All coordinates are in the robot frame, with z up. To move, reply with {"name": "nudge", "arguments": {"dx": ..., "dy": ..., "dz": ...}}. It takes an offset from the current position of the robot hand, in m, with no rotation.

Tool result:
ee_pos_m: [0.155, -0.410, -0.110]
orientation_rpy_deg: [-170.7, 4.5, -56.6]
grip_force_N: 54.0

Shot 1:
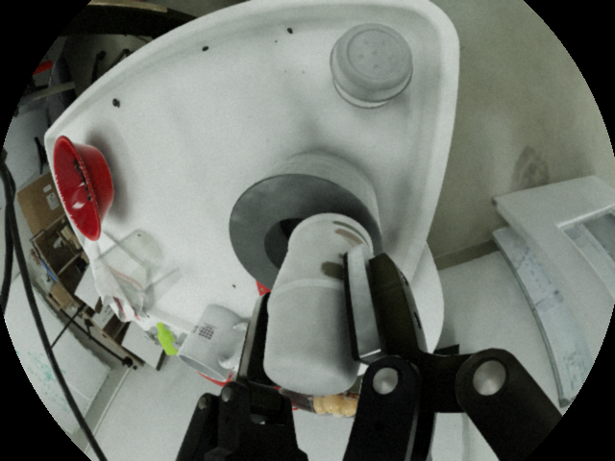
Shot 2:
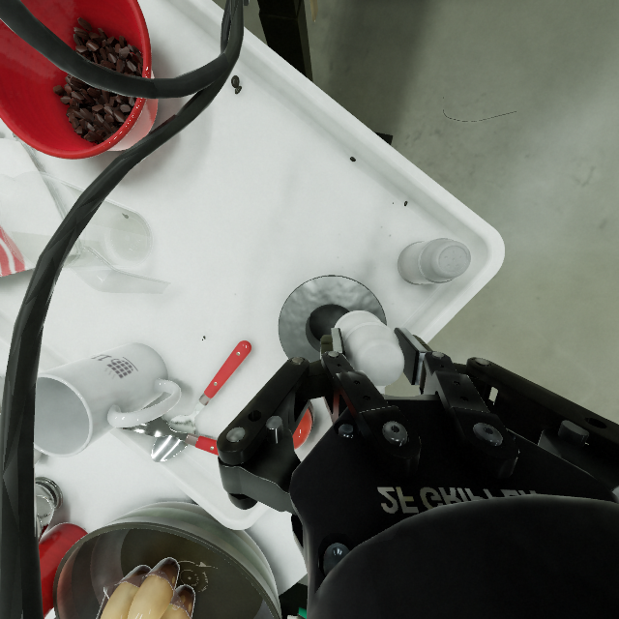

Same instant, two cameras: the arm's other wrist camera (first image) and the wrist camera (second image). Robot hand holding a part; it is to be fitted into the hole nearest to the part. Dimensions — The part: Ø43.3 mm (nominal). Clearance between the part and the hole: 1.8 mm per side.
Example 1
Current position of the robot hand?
[0.155, -0.410, -0.110]

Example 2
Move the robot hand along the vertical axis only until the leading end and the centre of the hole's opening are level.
{"name": "nudge", "arguments": {"dx": 0.000, "dy": 0.000, "dz": -0.012}}
